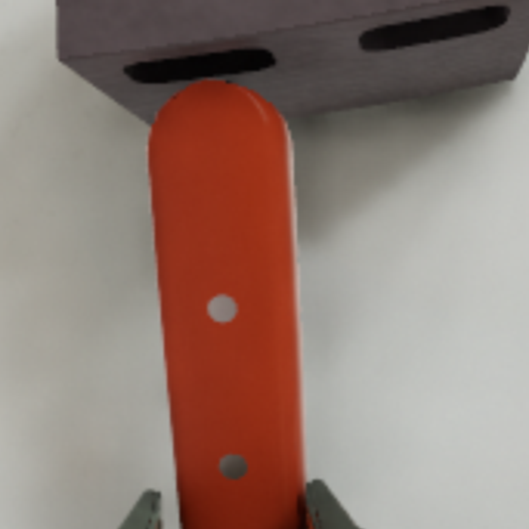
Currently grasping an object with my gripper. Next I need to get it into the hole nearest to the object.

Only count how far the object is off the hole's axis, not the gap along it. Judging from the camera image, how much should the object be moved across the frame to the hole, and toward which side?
2.6 mm toward the left
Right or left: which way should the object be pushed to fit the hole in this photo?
It should be pushed to the left.
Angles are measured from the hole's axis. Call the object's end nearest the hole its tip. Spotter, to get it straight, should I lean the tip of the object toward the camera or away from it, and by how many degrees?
Away from the camera, 6°
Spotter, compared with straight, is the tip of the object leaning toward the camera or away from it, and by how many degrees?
Toward the camera, 6°
